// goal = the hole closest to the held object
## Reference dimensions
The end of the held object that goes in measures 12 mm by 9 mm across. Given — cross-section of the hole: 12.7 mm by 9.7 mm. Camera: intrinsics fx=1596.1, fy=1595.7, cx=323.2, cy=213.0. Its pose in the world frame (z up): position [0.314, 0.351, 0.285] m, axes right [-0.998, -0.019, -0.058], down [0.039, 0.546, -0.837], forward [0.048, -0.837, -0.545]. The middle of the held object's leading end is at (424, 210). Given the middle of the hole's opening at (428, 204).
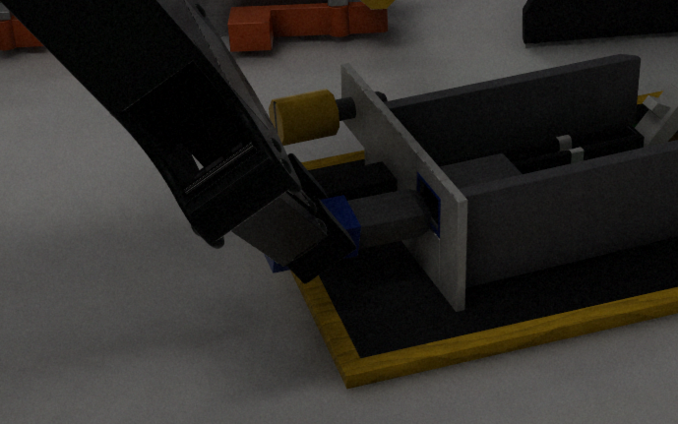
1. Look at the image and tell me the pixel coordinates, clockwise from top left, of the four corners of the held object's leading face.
(418, 188), (433, 213), (429, 233), (415, 208)
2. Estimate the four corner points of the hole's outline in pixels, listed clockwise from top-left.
(418, 178), (437, 200), (437, 231), (418, 208)
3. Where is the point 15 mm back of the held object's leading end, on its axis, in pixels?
(376, 220)
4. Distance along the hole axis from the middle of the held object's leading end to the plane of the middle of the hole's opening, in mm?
1.2 mm
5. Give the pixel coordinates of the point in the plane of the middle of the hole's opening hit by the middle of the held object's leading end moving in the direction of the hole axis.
(427, 209)
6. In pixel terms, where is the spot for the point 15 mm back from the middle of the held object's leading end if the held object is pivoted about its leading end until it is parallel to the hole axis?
(376, 221)
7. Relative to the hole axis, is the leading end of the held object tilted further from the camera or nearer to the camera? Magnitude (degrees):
1° further
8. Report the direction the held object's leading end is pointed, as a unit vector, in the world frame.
[-0.92, -0.37, -0.07]
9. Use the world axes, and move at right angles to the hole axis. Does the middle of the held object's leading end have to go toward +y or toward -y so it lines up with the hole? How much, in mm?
0.1 mm +y
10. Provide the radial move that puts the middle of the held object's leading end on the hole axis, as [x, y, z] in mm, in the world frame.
[-0.1, 0.1, 1.8]
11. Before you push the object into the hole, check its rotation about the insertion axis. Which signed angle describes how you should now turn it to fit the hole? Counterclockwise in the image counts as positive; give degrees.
+12°
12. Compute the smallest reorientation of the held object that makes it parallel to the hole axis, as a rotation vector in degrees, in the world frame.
[-1, 2, 0]
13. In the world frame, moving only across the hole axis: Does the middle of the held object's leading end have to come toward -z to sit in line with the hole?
no
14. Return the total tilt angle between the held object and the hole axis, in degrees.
2
